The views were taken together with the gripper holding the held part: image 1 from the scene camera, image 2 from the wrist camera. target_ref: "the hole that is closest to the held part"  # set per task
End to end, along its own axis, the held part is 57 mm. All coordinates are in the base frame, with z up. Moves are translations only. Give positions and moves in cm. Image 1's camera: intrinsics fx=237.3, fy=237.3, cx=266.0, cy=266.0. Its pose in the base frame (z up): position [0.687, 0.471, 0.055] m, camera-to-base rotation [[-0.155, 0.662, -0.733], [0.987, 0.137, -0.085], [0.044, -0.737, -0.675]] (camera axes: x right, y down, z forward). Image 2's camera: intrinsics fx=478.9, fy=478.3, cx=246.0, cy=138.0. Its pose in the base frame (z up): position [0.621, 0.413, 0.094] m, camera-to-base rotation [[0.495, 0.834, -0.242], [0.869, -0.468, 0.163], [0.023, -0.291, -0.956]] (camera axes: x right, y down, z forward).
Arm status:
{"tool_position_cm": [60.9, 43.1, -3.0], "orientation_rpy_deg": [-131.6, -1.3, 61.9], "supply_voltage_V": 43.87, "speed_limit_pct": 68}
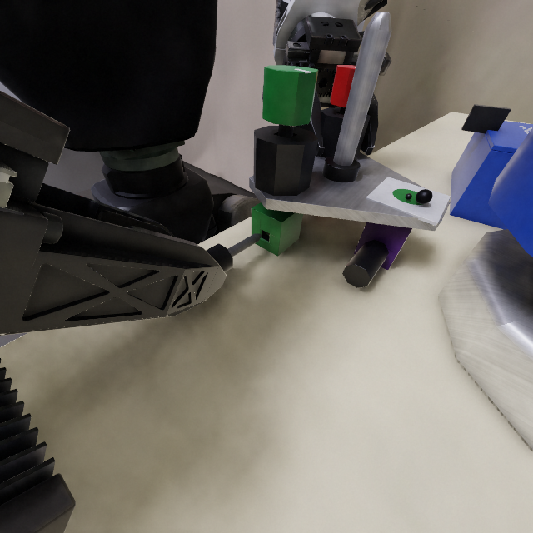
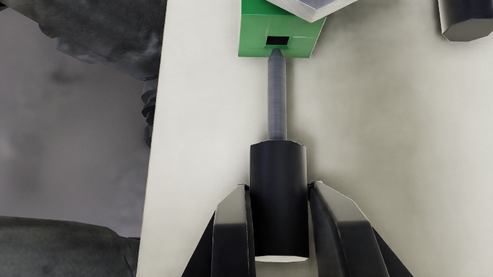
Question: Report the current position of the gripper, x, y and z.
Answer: [60.9, 43.1, -3.0]
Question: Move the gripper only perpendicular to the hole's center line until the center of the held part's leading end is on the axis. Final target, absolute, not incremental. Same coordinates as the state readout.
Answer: [60.9, 43.2, -3.2]
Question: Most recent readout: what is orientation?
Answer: [-131.6, -1.3, 61.9]
